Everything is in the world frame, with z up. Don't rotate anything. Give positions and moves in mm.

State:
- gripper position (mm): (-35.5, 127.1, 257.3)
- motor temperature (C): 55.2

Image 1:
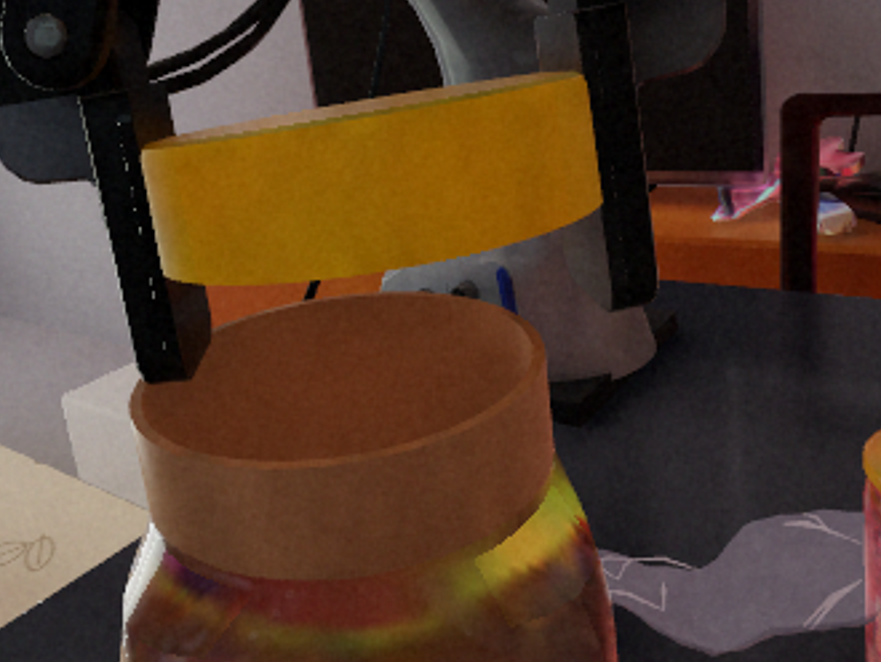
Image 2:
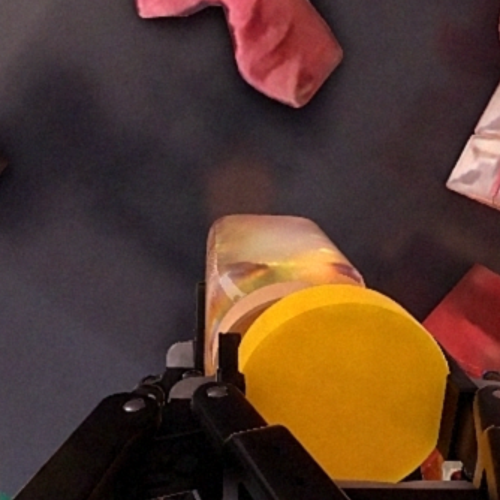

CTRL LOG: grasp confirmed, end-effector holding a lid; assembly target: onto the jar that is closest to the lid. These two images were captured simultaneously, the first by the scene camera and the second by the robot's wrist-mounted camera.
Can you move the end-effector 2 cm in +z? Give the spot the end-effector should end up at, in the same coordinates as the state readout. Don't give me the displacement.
(-35.5, 127.1, 277.3)

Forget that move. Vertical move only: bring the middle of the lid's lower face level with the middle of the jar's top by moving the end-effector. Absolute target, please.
(-35.5, 127.1, 241.3)
